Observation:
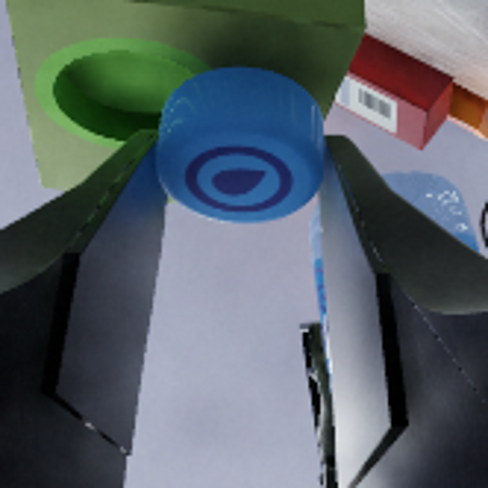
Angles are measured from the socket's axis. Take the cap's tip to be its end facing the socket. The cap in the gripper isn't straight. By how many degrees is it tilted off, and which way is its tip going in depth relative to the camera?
10°, tip away from the camera

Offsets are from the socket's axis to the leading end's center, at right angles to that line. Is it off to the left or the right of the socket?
right

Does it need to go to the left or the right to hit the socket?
left

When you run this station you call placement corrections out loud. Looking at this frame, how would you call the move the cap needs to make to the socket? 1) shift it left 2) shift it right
1
